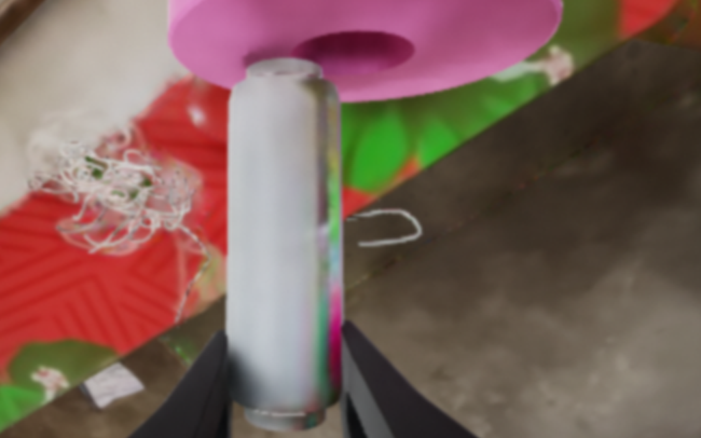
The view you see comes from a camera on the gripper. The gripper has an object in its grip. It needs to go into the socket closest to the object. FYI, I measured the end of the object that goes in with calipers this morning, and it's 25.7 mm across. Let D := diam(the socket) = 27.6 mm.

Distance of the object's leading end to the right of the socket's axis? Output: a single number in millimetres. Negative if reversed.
-15.2

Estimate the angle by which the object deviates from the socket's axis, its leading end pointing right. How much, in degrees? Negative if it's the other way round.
0

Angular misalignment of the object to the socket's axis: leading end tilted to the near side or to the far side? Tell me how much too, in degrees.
0°

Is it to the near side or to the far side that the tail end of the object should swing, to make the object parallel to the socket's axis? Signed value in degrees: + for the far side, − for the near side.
0

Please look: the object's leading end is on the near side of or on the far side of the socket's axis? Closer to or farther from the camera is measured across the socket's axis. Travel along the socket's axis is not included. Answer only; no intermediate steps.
Far side
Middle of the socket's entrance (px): [350, 55]
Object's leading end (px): [284, 71]
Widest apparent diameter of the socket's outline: 126 px
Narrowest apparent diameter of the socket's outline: 44 px
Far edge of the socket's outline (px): [347, 75]
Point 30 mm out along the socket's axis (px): [352, 188]
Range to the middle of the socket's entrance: 11.4 cm
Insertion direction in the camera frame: [0.01, -0.99, 0.11]
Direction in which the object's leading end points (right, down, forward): [0.00, -0.99, 0.10]
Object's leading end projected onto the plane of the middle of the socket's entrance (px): [284, 61]
